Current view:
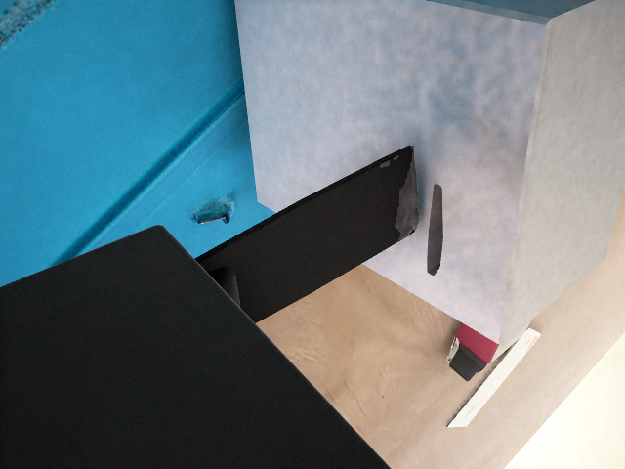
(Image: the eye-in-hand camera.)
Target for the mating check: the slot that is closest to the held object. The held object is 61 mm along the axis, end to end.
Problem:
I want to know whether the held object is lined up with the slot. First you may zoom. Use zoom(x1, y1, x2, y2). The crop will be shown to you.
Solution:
zoom(220, 0, 500, 280)
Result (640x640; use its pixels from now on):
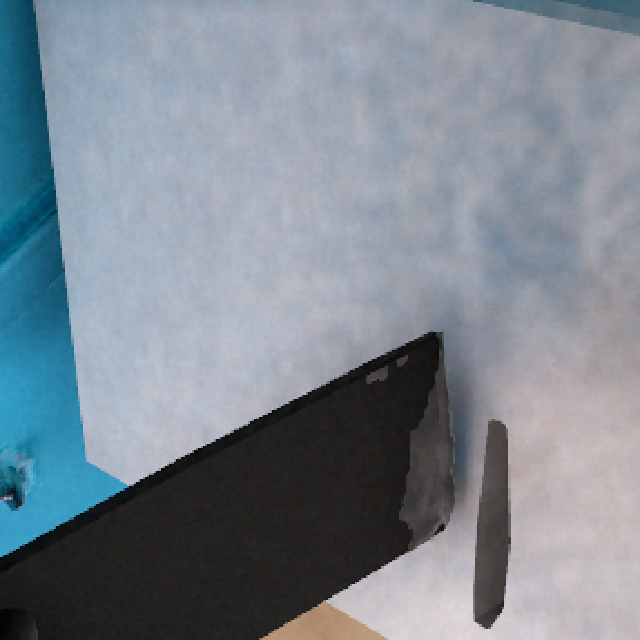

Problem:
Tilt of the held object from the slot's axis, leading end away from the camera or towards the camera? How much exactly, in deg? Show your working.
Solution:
Leading end at [454, 430]
20 mm back along its center line: [210, 566]
If it were straight, that would be at [213, 563]
The difference has a component of 4.1 px away from the camera
At about 9.46 px/mm, that's 4.1 / 9.46 = 0.4 mm
Its rear end leans asin(0.4 / 20) = 1° that way, so its leading end points towards the camera
Answer: 1 degree towards
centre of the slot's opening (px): [493, 530]
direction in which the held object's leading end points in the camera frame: [0.76, -0.41, 0.51]

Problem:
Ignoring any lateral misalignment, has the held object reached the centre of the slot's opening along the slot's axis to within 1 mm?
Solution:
yes
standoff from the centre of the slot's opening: 0.7 mm
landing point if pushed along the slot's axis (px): [461, 427]
